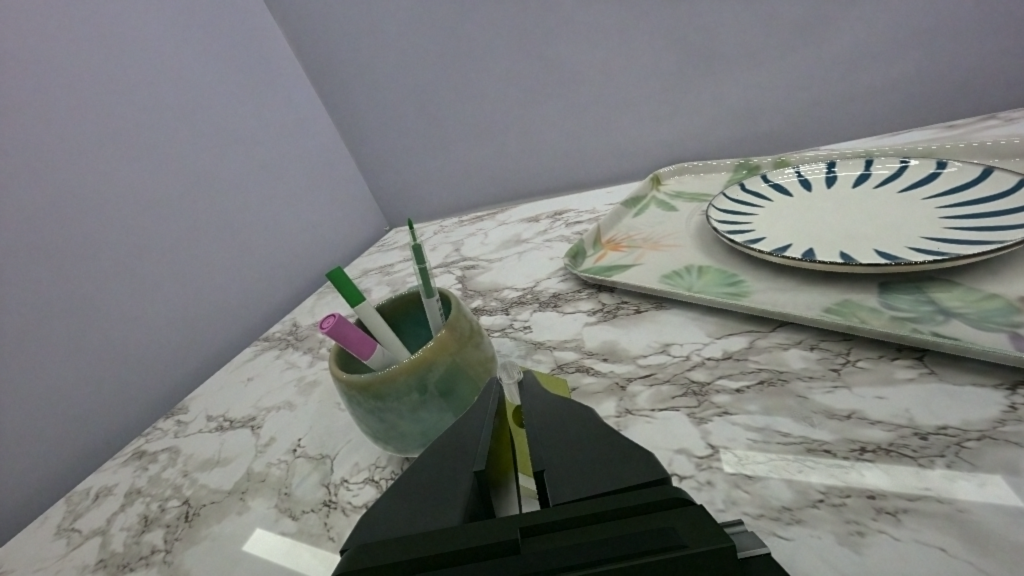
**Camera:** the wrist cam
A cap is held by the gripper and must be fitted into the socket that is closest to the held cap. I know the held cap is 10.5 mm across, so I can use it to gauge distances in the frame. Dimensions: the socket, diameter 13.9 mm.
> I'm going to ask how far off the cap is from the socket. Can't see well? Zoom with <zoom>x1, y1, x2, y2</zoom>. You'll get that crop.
<zoom>450, 300, 600, 450</zoom>
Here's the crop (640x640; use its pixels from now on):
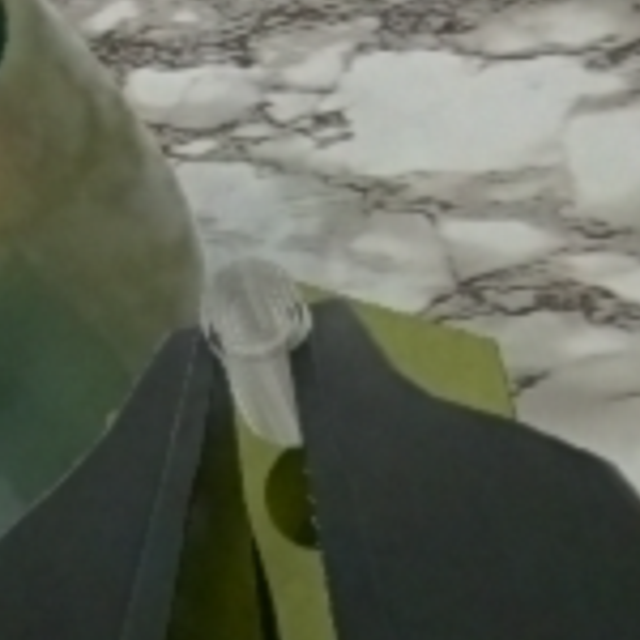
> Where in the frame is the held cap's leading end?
(288, 396)
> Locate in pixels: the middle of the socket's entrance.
(320, 491)
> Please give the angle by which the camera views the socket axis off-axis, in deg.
21°
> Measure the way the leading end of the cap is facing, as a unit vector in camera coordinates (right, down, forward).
[0.09, 0.47, 0.88]
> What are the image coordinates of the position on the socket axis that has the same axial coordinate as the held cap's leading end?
(295, 410)
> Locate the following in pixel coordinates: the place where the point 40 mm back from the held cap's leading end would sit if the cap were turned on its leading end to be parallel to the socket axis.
(231, 211)
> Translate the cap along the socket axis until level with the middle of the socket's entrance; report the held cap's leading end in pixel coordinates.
(313, 479)
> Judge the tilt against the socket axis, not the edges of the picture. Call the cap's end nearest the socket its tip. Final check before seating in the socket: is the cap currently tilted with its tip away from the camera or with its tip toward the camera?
It is tilted with its tip 13° away from the camera.
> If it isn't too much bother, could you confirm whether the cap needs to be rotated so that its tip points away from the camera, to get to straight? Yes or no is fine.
No
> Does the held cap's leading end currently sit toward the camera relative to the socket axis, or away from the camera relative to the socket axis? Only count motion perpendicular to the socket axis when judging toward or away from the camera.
Away
